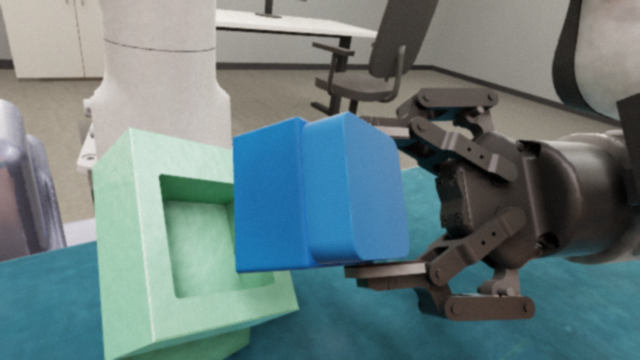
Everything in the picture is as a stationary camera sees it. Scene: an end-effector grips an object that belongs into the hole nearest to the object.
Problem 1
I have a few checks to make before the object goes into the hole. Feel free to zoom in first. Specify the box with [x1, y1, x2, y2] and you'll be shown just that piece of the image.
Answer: [90, 0, 440, 350]
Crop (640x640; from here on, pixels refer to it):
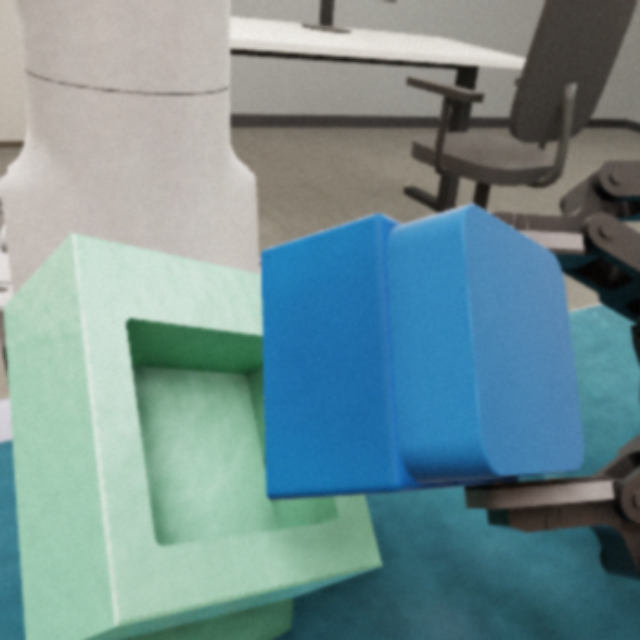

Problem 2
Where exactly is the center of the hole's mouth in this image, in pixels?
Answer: (239, 425)

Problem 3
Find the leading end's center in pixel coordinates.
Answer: (343, 379)

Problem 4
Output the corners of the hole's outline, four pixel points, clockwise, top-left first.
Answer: (124, 317), (298, 340), (340, 521), (156, 547)

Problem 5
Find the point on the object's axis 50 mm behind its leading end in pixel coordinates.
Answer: (495, 353)

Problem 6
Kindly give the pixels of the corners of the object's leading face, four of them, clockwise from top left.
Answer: (259, 247), (398, 293), (411, 488), (265, 501)

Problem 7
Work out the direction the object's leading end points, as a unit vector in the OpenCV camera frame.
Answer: [-0.84, 0.17, 0.51]

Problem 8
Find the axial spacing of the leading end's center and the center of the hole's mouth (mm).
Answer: 39 mm

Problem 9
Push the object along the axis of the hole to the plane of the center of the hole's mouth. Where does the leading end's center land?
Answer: (261, 427)

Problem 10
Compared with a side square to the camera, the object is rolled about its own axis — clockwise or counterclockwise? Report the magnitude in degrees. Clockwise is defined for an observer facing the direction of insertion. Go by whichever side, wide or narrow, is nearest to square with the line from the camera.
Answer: clockwise, 10.8°

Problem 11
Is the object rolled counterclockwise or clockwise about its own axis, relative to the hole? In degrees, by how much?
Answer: counterclockwise, 0.2°

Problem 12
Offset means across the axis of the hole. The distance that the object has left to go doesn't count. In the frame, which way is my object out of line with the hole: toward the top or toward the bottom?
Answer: bottom

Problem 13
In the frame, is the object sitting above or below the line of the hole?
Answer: Below

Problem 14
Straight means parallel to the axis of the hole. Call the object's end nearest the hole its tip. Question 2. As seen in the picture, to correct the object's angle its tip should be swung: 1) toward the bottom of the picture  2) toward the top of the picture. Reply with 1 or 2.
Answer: 1

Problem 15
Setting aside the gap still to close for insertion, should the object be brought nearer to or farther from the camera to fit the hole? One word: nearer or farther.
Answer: nearer
